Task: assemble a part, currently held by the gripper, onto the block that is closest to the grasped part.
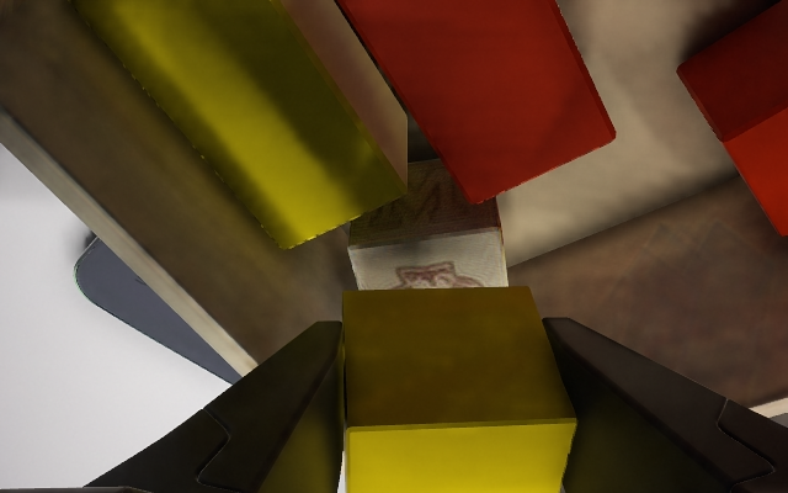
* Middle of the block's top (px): [434, 294]
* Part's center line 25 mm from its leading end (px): [452, 484]
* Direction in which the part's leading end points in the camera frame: [-0.08, -0.58, 0.81]
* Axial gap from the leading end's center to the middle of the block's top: 2.5 cm
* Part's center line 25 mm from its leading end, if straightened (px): [435, 491]
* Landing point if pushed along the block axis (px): [427, 256]

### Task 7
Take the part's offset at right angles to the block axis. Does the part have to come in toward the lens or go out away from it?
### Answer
out

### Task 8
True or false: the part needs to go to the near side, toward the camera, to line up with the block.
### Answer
False

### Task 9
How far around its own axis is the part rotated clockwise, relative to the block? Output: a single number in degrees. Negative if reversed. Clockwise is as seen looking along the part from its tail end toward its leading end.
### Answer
12.4

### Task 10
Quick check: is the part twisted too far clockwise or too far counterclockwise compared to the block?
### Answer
clockwise

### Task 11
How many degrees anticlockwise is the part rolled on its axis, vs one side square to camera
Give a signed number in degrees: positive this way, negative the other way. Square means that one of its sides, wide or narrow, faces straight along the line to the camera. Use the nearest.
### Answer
-10.6

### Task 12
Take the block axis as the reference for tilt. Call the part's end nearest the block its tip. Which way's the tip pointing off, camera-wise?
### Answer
Away from the camera.

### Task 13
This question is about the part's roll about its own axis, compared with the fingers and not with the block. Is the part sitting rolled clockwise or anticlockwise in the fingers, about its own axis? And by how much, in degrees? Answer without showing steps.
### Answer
Clockwise, 2.0°

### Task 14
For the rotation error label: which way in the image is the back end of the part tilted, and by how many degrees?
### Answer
Right, 5.5°

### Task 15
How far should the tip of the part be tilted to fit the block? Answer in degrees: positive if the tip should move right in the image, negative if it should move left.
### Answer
+5.5°
